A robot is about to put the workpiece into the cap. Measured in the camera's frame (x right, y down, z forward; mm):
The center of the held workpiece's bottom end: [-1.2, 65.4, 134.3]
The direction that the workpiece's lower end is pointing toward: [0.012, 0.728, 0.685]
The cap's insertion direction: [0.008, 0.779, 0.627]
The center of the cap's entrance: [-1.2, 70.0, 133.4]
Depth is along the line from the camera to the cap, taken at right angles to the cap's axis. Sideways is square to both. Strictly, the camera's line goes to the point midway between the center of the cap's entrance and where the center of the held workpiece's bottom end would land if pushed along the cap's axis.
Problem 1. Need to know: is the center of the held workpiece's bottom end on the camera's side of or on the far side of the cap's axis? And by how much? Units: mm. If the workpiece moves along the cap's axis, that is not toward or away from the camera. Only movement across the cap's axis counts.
3.6 mm to the far side
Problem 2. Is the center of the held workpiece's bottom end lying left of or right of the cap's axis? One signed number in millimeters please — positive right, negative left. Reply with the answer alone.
0.2
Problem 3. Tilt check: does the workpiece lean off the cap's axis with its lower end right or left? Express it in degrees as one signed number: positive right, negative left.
0
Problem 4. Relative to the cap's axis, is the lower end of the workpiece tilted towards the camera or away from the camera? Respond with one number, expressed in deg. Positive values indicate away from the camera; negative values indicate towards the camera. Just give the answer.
4
